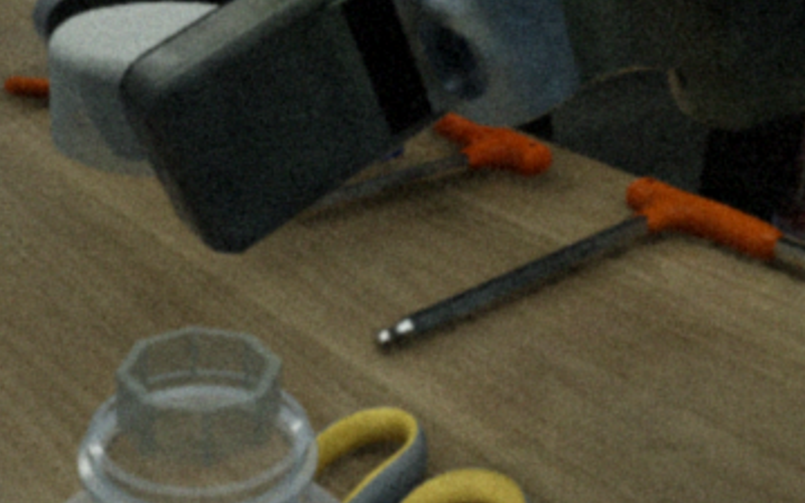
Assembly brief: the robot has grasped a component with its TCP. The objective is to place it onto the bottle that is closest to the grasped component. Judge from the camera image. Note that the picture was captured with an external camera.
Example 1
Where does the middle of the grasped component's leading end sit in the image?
(172, 131)
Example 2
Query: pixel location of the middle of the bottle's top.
(200, 366)
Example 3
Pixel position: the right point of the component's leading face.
(289, 131)
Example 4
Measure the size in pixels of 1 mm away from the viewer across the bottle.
4.3
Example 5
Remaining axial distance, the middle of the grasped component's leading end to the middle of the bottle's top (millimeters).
32.6 mm
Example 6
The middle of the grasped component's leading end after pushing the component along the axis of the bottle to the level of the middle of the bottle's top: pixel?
(173, 388)
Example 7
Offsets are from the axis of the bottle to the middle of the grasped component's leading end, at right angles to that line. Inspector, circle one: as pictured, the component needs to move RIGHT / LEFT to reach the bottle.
Right
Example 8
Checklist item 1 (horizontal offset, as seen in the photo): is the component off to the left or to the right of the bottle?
Left
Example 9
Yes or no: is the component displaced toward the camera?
Yes
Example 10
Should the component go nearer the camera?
No
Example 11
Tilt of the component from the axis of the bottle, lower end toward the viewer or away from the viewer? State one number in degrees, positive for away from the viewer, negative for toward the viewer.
1
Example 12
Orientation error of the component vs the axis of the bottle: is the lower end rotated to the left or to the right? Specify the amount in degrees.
0°
